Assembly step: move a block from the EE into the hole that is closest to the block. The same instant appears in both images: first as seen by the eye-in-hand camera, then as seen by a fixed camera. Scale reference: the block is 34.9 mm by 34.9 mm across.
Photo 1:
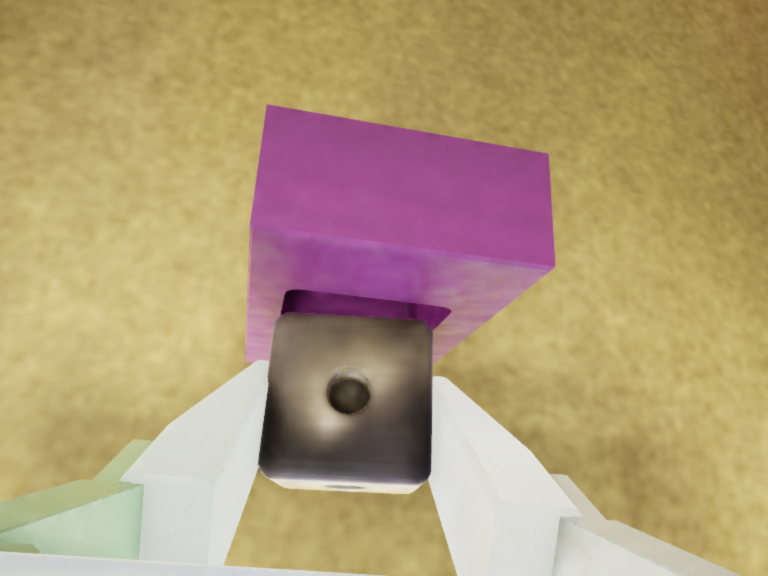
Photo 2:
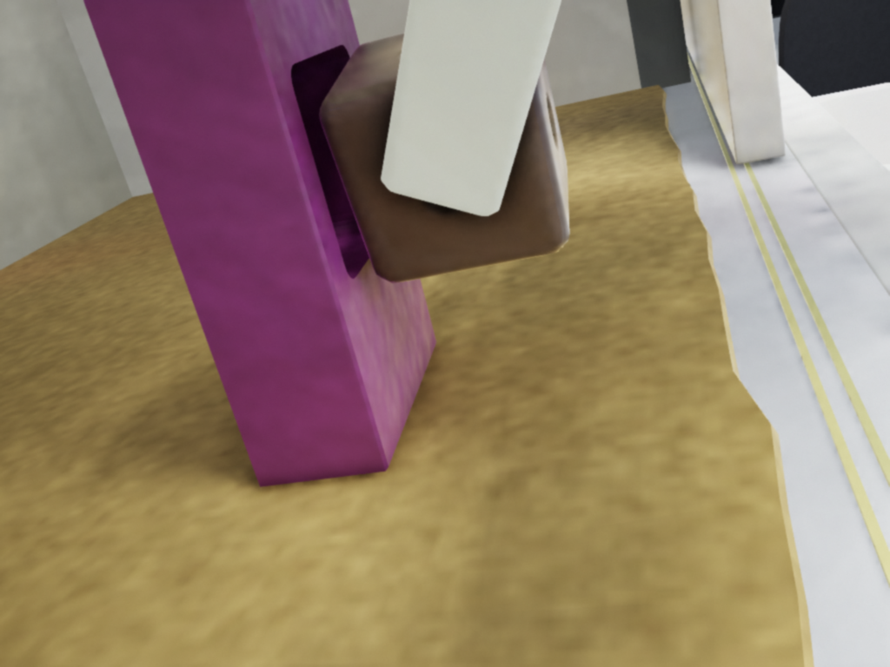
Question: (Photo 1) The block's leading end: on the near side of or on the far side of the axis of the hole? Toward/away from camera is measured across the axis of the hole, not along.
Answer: Far side
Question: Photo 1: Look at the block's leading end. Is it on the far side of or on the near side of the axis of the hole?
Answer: Far side
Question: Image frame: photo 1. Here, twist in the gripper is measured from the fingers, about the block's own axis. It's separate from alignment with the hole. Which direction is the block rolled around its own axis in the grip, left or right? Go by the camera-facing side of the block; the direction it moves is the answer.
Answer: Left
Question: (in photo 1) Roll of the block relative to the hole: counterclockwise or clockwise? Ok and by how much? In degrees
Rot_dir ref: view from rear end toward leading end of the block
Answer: Counterclockwise, 11 degrees
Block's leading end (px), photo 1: (355, 335)
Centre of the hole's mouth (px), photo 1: (357, 323)
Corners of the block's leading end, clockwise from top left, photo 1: (275, 307), (432, 316), (418, 357), (292, 351)
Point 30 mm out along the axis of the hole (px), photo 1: (349, 452)
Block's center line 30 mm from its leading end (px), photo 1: (346, 464)
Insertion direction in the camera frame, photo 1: [0.05, -0.93, 0.36]
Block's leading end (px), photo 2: (363, 164)
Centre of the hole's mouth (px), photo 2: (348, 156)
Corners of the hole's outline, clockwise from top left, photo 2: (287, 66), (346, 42), (393, 223), (350, 284)
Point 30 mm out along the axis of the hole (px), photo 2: (509, 122)
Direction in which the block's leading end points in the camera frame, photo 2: [-0.96, 0.17, 0.23]
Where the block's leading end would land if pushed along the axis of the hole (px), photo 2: (350, 166)
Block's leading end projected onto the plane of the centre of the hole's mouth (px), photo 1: (355, 325)
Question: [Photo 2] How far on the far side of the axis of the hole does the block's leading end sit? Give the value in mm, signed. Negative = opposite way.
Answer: 0.2
